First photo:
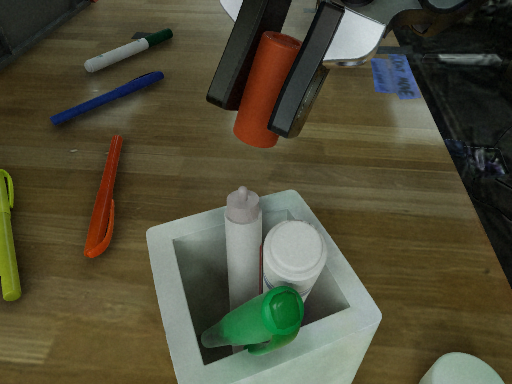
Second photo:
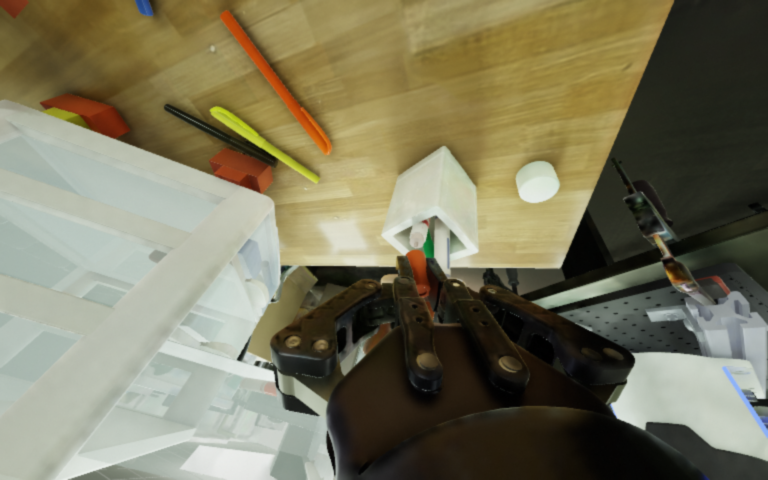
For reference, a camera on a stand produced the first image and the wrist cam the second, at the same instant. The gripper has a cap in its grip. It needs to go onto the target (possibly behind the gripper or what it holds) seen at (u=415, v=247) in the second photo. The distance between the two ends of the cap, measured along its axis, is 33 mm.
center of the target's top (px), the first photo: [242, 187]
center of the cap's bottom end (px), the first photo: [254, 135]
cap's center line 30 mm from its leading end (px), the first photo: [283, 49]
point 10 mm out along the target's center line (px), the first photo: [241, 166]
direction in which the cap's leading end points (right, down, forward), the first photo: [-0.29, 0.77, 0.57]
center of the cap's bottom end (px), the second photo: [415, 257]
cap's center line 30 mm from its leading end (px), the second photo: [420, 288]
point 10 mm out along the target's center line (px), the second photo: [413, 257]
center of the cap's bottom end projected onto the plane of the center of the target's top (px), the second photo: [417, 240]
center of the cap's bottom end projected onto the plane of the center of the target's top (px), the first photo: [254, 172]
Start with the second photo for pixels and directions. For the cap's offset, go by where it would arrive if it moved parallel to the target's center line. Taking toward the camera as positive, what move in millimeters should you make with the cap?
-9 mm
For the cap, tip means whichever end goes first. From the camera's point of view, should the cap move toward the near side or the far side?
Toward the far side.
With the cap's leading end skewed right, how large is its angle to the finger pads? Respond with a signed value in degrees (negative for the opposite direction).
-0.3
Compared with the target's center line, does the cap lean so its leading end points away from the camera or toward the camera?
away
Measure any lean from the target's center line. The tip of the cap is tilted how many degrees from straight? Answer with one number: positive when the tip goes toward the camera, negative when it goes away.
-13.1°
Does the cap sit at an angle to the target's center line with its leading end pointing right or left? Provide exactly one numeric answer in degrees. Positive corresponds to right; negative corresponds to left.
-12.5
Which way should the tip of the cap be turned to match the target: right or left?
Right
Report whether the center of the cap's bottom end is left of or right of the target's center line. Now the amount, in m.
right, 0.001 m
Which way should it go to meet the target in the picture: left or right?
Left
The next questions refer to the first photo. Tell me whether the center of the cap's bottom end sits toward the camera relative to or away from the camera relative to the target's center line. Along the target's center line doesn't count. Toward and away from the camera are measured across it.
away
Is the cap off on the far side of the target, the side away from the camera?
Yes
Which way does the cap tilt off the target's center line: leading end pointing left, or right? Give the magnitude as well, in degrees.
left, 16.7°
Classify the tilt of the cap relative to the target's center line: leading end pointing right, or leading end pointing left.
left
